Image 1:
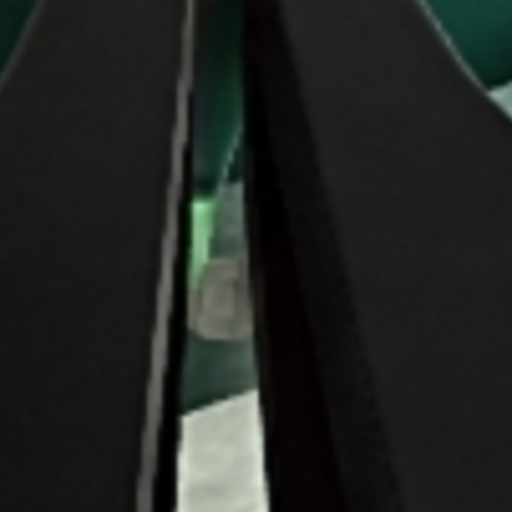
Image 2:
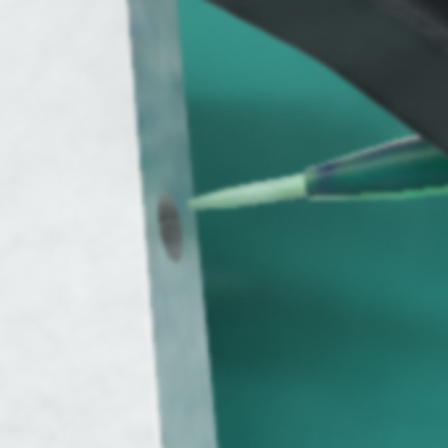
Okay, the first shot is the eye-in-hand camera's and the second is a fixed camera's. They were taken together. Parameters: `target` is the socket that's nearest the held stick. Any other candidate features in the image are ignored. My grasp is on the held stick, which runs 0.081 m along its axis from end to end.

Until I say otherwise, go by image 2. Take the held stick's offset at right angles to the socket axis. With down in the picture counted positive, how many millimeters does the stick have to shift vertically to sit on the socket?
2.0 mm

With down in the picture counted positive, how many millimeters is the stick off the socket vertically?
-2.0 mm

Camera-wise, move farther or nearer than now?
Nearer
